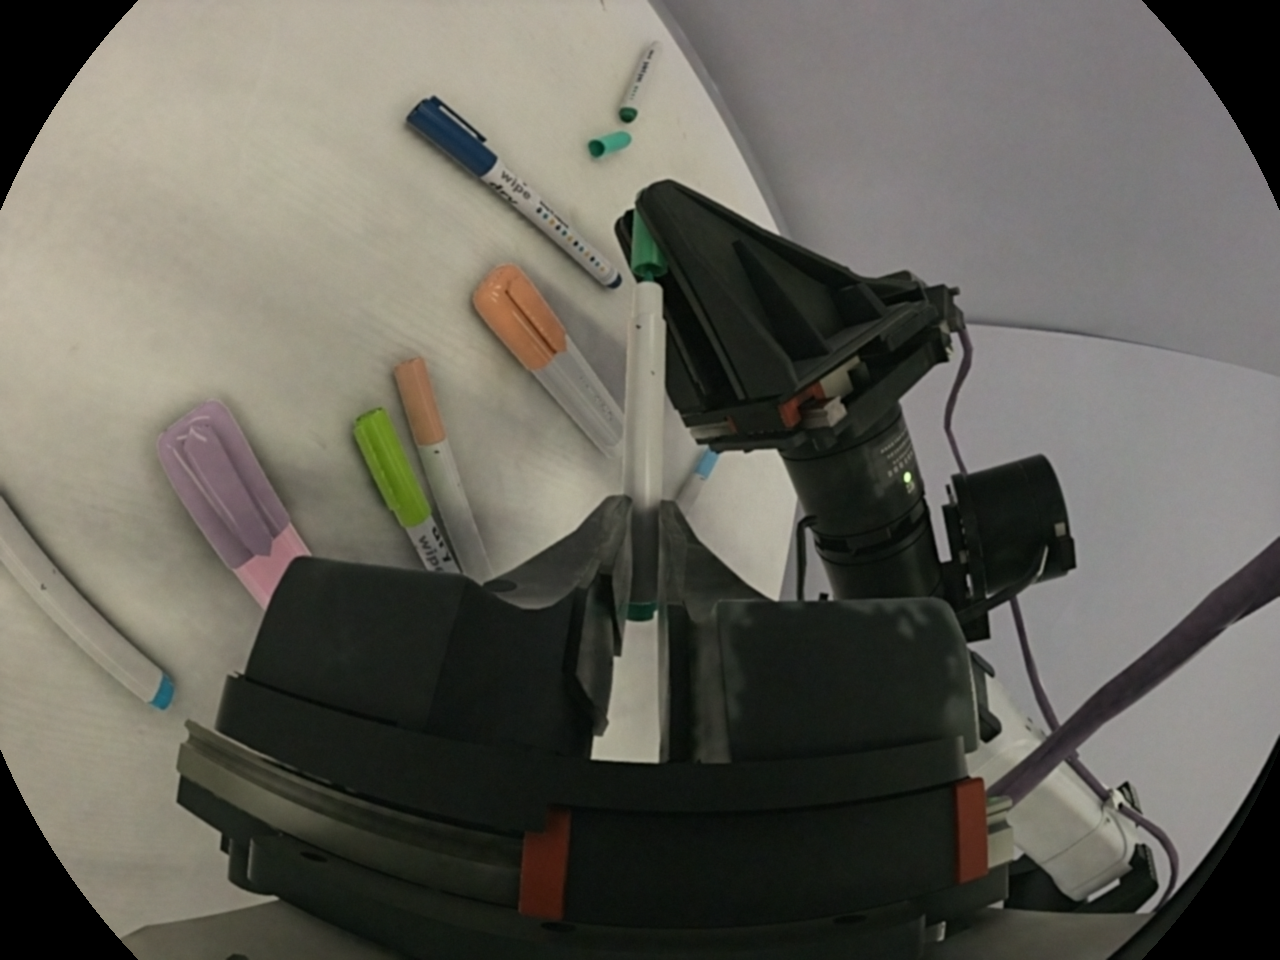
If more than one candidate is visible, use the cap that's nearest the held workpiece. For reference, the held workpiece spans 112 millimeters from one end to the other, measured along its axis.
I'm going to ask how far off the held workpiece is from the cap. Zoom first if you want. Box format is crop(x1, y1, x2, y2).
crop(590, 260, 720, 390)
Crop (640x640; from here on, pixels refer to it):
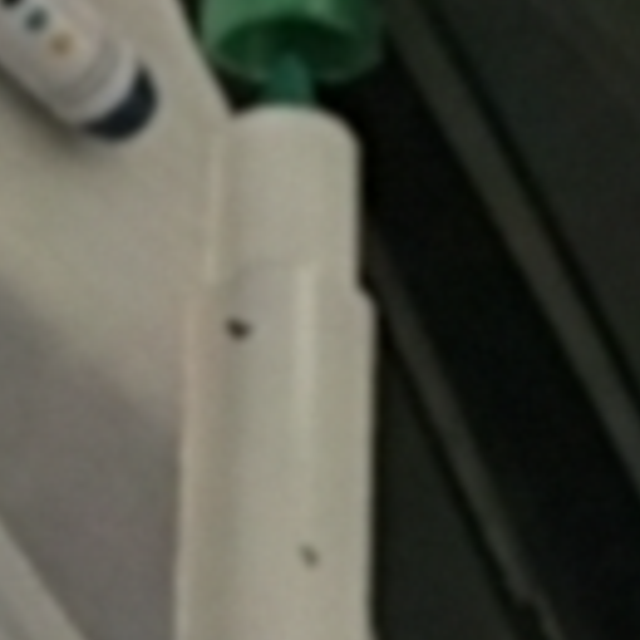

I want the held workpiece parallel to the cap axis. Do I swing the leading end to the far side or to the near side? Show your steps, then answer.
If it were straight, the held workpiece would be seen about 65° from end-on
It's seen about 61° from end-on
Its tail end leans 65 - 61 = 4° to the near side, so its leading end points to the far side
So: Near side

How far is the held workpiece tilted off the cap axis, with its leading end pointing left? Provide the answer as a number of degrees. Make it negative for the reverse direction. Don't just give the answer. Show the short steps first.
Leading end at (288, 56)
30 mm back along its center line: (276, 466)
If it were straight, that would be at (269, 475)
The difference has a component of 6.1 px right
At about 15.56 px/mm, that's 6.1 / 15.56 = 0.4 mm
Its tail end leans asin(0.4 / 30) = 1° that way, so its leading end points left
So: 1
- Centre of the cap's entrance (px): (290, 48)

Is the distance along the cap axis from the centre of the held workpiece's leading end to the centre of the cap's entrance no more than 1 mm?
Yes
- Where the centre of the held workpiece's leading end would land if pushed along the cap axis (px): (288, 48)
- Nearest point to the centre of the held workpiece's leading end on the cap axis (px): (290, 57)
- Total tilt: 4 deg
